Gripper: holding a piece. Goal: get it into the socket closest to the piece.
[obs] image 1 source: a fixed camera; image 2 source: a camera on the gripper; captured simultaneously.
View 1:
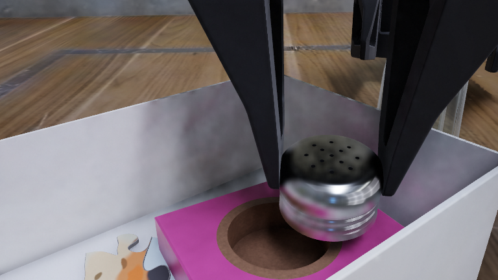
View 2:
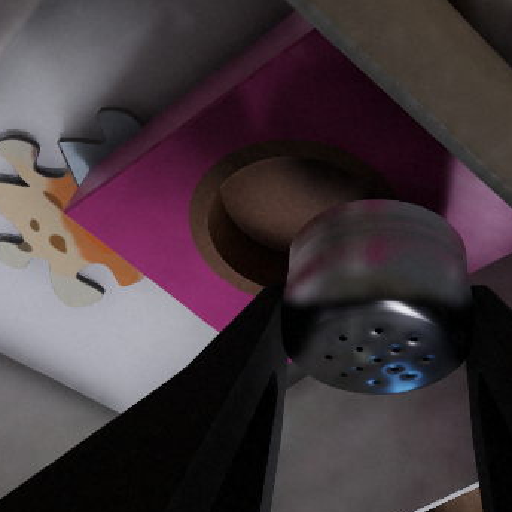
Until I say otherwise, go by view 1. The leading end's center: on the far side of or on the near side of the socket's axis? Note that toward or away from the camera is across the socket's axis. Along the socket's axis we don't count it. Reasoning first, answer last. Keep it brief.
View 1: leading end at [327, 205], socket at [278, 232]
View 2: leading end at [377, 260], socket at [297, 230]
Let g be the gap along the axis, d the offset away from view 1's camera, and s the offset to the right in view 1
s ≈ 16.5 mm
In view 1 it looks 9.8 mm out along the axis: 0.77 g + 0.63 d - 0.04 s = 9.8
In view 2 it looks 3.3 mm out along the axis: 0.65 g - 0.74 d - 0.14 s = 3.3
Solving: g = 11.5 mm, d = 2.5 mm
So: Far side
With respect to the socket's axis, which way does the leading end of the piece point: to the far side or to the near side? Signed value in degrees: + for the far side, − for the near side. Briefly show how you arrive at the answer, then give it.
If it were straight, the piece would be seen about 55° from end-on
It's seen about 47° from end-on
Its tail end leans 55 - 47 = 8° to the near side, so its leading end points to the far side
So: 8
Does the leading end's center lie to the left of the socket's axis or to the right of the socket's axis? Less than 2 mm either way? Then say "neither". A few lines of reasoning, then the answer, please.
Leading end at [327, 205], socket at [278, 232]
Gap along the axis ≈ 11.5 mm
Pushed straight in, it lands at [325, 231]
Its miss has a component of 46.5 px right
Scale that way ≈ 2.81 px/mm
Offset = 46.5 / 2.81 = 16.5 mm
So: Right
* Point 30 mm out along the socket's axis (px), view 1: [279, 159]
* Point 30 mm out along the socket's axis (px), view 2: [279, 345]
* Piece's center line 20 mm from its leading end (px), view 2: [377, 353]
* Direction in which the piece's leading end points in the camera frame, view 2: [0.02, -0.68, 0.73]
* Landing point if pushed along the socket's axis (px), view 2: [377, 221]
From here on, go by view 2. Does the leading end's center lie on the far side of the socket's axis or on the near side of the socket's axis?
Near side
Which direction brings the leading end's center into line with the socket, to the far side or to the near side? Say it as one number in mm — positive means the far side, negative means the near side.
4.0
